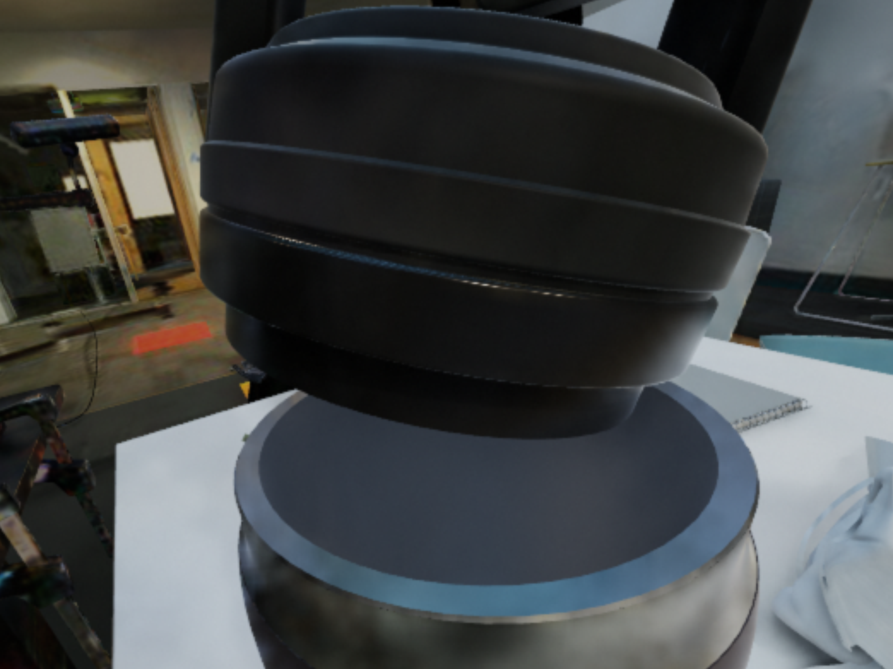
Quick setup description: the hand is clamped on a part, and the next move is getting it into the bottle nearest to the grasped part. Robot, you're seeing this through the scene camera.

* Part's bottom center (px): (424, 342)
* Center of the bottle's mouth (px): (462, 422)
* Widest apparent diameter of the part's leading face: 413 px
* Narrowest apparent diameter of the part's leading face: 122 px
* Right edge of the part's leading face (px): (619, 378)
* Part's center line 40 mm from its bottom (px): (482, 76)
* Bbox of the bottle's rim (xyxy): [259, 350, 718, 585]
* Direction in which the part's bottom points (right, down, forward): [-0.15, 0.89, 0.43]
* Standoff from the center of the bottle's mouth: 11.6 mm
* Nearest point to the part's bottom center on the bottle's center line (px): (460, 359)
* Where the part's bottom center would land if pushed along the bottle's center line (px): (428, 399)
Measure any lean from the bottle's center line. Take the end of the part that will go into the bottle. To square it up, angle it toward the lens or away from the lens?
Away from the lens
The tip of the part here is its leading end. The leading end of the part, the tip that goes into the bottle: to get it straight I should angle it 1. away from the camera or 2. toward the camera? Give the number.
1
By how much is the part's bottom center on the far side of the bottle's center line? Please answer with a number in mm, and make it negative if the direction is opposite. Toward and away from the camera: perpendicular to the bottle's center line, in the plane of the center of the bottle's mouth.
+9.8
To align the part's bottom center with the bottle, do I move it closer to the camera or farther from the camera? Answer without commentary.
Closer
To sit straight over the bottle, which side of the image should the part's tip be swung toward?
Right
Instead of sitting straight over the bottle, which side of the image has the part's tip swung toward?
Left
